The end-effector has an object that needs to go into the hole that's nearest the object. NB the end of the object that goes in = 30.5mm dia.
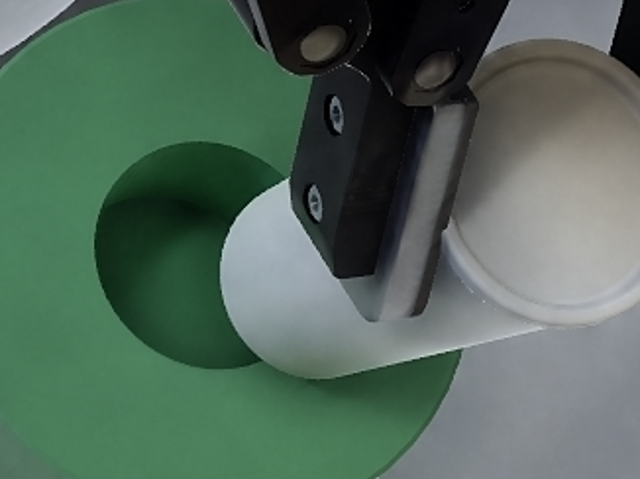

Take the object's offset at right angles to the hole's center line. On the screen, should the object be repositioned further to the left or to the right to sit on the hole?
It should be repositioned further to the left.

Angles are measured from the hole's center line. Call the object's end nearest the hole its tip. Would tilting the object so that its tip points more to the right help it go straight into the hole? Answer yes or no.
yes

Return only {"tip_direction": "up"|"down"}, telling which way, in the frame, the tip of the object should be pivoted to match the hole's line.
{"tip_direction": "down"}

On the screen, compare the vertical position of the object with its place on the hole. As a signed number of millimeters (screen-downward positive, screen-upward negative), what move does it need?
-3.6 mm
